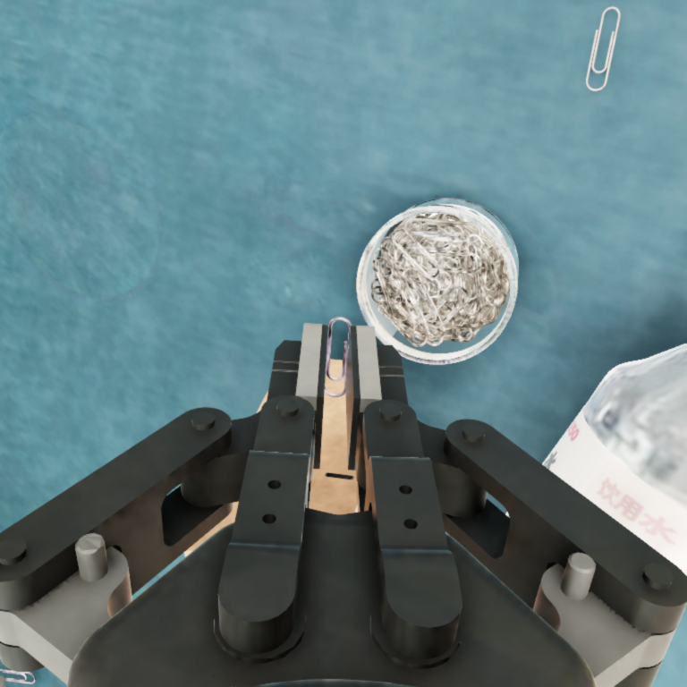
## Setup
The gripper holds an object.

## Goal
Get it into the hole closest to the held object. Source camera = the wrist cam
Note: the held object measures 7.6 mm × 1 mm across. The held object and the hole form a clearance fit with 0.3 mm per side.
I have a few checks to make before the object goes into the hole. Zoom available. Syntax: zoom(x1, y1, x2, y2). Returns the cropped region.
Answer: zoom(190, 320, 450, 580)
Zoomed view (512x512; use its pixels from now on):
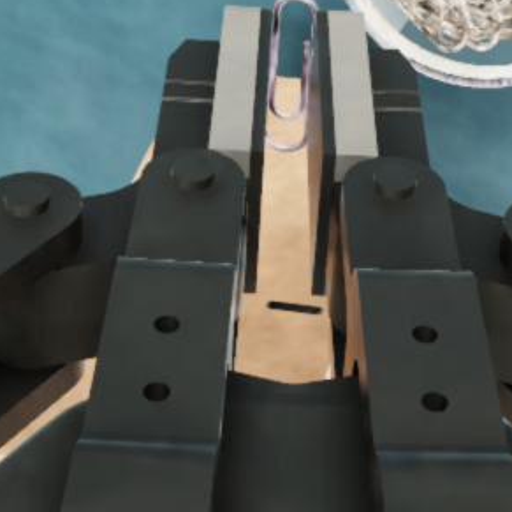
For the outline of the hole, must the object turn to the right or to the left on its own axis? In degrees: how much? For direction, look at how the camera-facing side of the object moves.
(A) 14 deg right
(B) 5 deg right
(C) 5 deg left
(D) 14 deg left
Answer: C
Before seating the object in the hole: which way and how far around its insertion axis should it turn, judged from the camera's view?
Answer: clockwise 5°
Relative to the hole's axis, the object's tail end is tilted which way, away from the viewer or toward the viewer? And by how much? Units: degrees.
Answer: Toward, 5 deg
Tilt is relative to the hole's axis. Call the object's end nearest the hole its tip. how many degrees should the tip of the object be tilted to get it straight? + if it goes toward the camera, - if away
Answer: +5°
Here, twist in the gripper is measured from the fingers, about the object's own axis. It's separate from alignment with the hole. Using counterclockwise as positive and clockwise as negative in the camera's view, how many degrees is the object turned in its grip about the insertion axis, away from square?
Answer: -8°
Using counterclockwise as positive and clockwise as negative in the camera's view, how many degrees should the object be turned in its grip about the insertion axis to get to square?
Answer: +8°
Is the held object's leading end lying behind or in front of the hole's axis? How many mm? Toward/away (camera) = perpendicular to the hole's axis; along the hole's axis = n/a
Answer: Behind, 3.2 mm
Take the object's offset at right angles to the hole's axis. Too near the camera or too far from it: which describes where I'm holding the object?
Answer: Too far from it.
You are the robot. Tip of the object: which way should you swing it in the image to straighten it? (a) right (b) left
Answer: a
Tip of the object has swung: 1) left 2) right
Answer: 1
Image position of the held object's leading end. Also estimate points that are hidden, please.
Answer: (283, 150)
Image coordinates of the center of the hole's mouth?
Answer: (294, 307)
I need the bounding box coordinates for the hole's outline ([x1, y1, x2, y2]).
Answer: [269, 301, 320, 314]
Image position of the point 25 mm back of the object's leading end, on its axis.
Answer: (292, 16)
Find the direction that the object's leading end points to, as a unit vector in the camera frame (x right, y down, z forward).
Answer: [-0.06, 0.79, 0.61]
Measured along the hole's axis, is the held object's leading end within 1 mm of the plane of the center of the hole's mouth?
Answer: No
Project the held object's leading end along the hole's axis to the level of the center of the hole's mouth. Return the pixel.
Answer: (292, 294)
